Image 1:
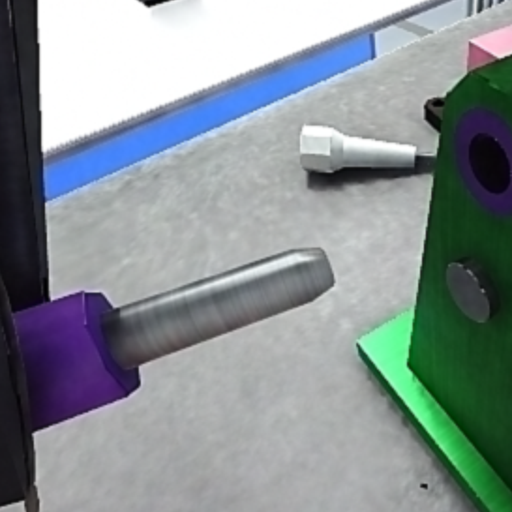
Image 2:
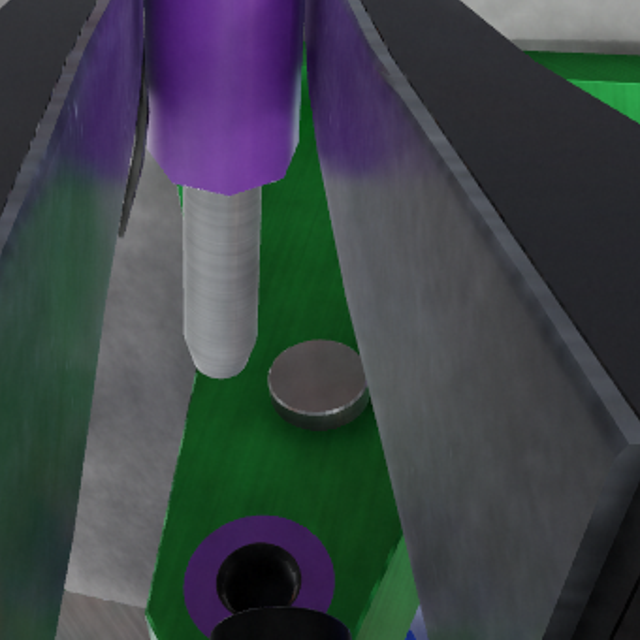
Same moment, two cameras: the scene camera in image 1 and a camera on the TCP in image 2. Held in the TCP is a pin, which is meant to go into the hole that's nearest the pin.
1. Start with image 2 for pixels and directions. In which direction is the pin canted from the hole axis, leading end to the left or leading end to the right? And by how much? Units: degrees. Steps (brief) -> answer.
Leading end at (220, 359)
30 mm back along its center line: (223, 140)
If it were straight, that would be at (175, 129)
The difference has a component of 44.1 px to the right
At about 9.93 px/mm, that's 44.1 / 9.93 = 4.4 mm
Its rear end leans asin(4.4 / 30) = 8° that way, so its leading end points to the left
Final answer: left, 8 degrees

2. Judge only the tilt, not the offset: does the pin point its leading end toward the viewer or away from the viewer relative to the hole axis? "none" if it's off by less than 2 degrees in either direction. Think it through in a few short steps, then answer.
If it were straight, the pin would be seen about 48° from end-on
It's seen about 43° from end-on
Its rear end leans 48 - 43 = 5° toward the viewer, so its leading end points away from the viewer
Final answer: away

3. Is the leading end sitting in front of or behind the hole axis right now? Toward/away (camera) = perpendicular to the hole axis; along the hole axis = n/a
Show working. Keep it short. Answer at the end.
Image 2: leading end at (220, 359), hole at (258, 581)
Image 1: leading end at (328, 266), hole at (489, 164)
Let g be the gap along the axis, d the offset away from image 2's camera, and s the offset to the right in image 2
s ≈ 0.6 mm
In image 2 it looks 21.8 mm out along the axis: 0.63 g + 0.77 d = 21.8
In image 1 it looks 2.4 mm across the axis (down is positive): 0.95 d - 0.31 s = 2.4
Solving: g = 31.3 mm, d = 2.7 mm
Final answer: behind
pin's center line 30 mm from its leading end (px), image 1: (107, 343)
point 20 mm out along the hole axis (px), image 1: (387, 216)
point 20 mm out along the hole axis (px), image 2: (233, 454)
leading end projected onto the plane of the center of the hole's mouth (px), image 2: (259, 560)
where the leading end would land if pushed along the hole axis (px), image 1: (491, 179)

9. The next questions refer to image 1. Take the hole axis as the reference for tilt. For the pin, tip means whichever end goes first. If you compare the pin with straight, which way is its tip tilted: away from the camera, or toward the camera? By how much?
Toward the camera, 6 degrees

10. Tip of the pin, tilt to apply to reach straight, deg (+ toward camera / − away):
-6°

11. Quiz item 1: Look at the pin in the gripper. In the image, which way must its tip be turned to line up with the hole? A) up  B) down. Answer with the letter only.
A
